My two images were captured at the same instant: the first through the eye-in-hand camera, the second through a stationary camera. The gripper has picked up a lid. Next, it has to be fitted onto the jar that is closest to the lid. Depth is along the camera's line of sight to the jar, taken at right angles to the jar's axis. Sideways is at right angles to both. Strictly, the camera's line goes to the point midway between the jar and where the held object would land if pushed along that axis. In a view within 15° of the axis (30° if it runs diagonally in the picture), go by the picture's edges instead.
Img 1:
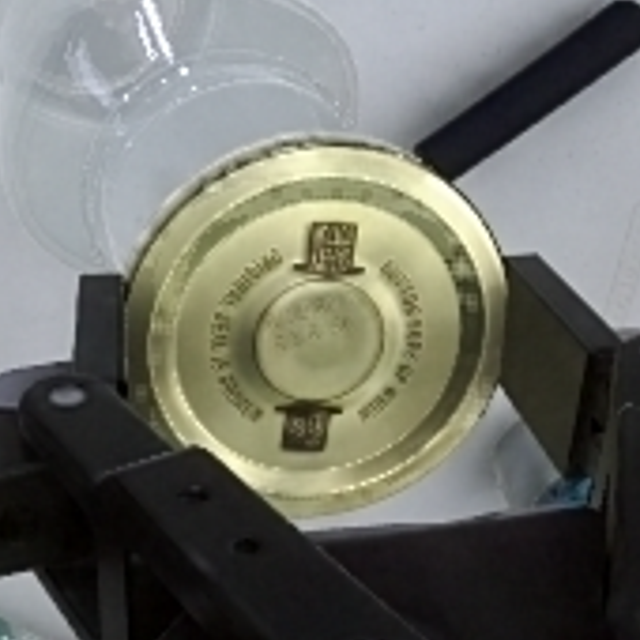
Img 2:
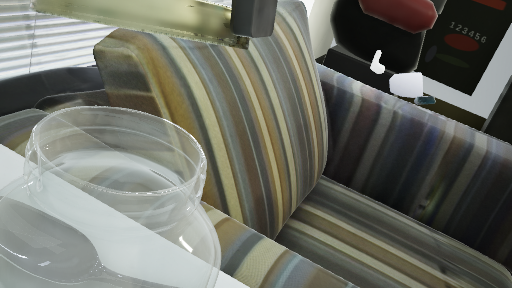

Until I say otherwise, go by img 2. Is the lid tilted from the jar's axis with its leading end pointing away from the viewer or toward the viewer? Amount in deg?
toward, 17°

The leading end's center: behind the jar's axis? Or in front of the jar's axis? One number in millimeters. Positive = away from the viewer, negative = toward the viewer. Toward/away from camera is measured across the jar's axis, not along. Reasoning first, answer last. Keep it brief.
Img 2: leading end at (144,31), jar at (124,144)
Img 1: leading end at (309,321), jar at (240,214)
Let g be the gap along the axis, d the offset away from img 2's camera, and s the offset to the right in img 2
s ≈ -0.8 mm
In img 2 it looks 35.5 mm out along the axis: 0.87 g + 0.49 d = 35.5
In img 1 it looks 21.5 mm out along the axis: 0.54 g - 0.84 d + 0.05 s = 21.5
Solving: g = 40.6 mm, d = 0.4 mm
Final answer: 0.4

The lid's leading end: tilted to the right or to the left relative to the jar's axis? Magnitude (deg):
right, 4°
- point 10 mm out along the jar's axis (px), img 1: (256,237)
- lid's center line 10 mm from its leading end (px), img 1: (320,342)
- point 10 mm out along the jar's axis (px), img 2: (129,118)
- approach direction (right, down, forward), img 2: [-0.28, 0.85, 0.44]
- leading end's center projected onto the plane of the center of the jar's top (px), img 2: (122,143)
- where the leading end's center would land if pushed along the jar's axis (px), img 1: (236,214)
